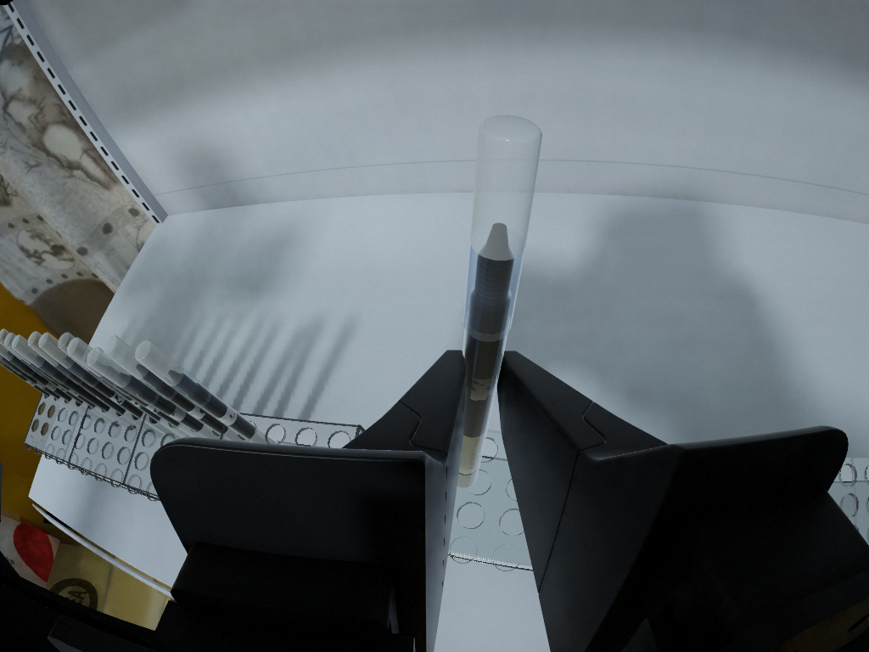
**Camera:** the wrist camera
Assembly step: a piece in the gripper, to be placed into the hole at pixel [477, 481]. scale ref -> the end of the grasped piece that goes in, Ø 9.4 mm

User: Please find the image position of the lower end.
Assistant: (464, 477)

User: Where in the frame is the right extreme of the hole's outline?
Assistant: (491, 480)

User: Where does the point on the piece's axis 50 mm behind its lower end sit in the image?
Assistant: (474, 409)

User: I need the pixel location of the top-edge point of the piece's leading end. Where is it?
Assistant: (463, 465)

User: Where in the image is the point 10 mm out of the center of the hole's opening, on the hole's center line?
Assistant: (475, 476)

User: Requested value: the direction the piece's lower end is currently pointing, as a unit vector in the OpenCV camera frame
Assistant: [0.00, 0.66, 0.75]

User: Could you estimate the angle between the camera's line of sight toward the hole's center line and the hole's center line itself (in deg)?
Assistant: 14.8°

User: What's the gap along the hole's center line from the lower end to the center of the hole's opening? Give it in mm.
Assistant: Unclear from nearly end-on: roughly 23 to 45 mm. A look from the side would help.

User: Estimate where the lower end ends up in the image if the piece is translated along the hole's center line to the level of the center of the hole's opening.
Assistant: (474, 494)

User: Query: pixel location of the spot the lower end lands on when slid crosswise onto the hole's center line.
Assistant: (467, 462)

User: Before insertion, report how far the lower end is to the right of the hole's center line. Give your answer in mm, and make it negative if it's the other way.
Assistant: -1.6

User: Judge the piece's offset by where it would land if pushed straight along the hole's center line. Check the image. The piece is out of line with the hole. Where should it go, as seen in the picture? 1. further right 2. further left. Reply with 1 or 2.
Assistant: 1

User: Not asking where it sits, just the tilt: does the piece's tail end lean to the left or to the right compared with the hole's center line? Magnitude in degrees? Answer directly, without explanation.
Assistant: right, 11.9°

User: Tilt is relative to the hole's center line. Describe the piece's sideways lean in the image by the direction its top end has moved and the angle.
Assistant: Right, 11.9°

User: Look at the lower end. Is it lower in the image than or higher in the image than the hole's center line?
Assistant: lower

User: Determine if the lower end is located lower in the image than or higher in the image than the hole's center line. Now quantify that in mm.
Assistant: lower, 5.7 mm

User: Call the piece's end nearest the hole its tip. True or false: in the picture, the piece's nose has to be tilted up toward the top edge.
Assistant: True

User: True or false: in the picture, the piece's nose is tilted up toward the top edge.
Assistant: False
